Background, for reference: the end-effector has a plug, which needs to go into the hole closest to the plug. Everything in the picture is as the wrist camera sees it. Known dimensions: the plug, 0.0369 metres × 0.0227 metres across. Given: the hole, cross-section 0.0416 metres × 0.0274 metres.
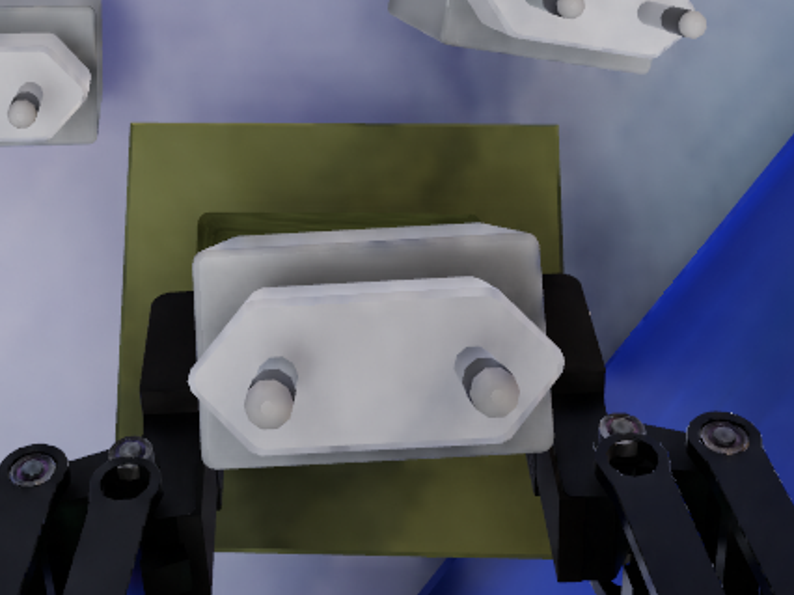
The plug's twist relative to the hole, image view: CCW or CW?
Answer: CCW
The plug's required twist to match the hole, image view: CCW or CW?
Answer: CW
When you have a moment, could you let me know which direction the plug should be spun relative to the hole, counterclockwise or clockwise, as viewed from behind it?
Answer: Clockwise
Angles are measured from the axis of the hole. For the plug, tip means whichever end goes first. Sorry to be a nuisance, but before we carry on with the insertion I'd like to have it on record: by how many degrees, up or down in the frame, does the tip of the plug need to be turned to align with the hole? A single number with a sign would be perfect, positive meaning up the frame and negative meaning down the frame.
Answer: -9°
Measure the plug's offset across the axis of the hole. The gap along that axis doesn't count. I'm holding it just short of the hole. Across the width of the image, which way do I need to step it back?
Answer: To the left.
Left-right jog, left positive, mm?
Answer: 4 mm
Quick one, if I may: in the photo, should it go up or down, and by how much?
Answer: Up, 1 mm
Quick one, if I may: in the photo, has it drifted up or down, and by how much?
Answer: Down, 1 mm
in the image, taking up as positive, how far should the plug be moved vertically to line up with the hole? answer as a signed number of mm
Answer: +1 mm
